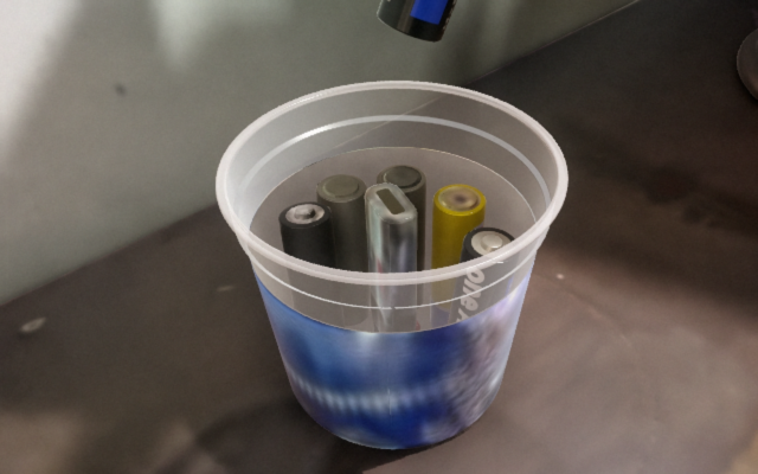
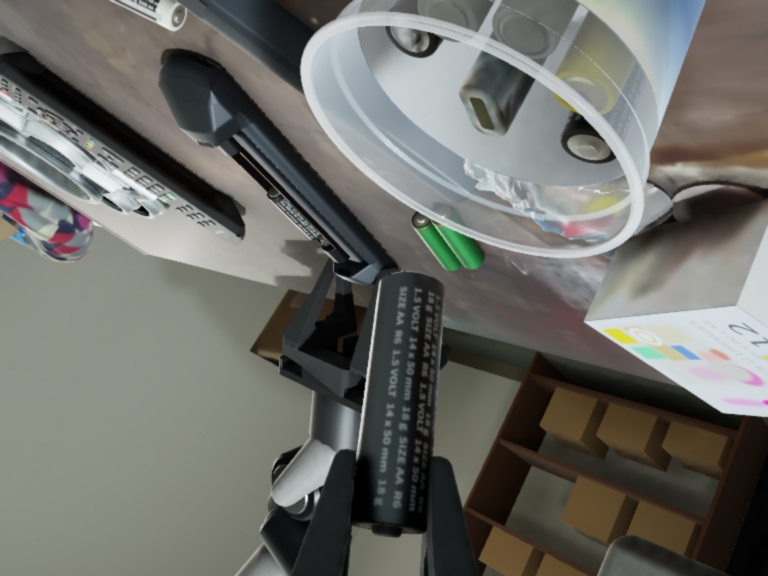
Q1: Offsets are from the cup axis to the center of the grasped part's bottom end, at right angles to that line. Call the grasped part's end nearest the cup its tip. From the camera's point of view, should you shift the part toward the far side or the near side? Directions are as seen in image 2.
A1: The far side

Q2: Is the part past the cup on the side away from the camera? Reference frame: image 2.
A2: No

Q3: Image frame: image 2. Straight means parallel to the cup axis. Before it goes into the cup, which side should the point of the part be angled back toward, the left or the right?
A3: It should be angled back toward the right.

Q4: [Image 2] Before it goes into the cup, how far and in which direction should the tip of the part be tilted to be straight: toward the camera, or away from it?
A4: 13° toward the camera

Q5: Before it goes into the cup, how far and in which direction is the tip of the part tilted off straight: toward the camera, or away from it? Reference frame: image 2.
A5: 13° away from the camera

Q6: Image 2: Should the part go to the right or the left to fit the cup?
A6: It should go to the left.
